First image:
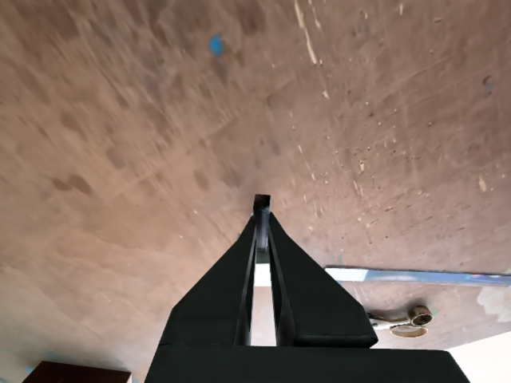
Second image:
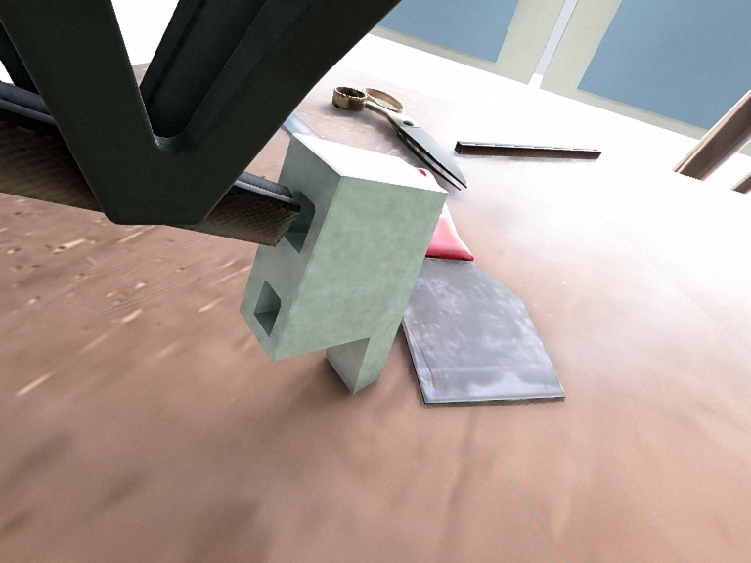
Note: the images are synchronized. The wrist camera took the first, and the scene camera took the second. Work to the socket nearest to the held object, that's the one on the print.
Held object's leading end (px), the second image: (280, 216)
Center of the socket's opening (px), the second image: (297, 220)
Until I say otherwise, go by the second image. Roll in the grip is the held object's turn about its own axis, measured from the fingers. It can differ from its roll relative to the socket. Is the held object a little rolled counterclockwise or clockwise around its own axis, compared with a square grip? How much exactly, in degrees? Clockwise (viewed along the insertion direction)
Clockwise, 7 deg
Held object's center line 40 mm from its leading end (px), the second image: (69, 150)
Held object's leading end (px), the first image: (261, 243)
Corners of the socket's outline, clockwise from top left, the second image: (295, 185), (317, 207), (299, 254), (280, 231)
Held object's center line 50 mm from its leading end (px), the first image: (261, 210)
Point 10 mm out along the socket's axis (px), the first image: (260, 238)
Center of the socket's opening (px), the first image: (260, 245)
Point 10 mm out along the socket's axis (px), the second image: (259, 218)
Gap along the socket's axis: 3.9 mm
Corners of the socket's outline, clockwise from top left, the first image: (254, 239), (265, 239), (266, 252), (254, 252)
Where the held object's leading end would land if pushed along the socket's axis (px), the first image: (261, 245)
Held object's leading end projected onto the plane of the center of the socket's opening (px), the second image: (294, 216)
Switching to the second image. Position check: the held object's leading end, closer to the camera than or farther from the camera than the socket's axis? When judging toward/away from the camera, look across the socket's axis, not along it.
Farther
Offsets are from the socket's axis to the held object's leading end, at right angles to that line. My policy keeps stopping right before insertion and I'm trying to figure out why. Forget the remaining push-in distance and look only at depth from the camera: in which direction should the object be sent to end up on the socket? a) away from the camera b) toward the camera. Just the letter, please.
b
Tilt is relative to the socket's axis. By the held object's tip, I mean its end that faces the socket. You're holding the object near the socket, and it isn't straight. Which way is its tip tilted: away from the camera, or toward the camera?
away
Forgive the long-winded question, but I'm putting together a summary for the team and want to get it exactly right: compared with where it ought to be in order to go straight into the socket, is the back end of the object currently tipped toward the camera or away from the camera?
Toward
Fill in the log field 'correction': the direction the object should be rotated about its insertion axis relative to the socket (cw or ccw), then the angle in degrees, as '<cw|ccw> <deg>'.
ccw 8
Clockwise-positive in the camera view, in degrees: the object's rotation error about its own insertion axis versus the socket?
8°
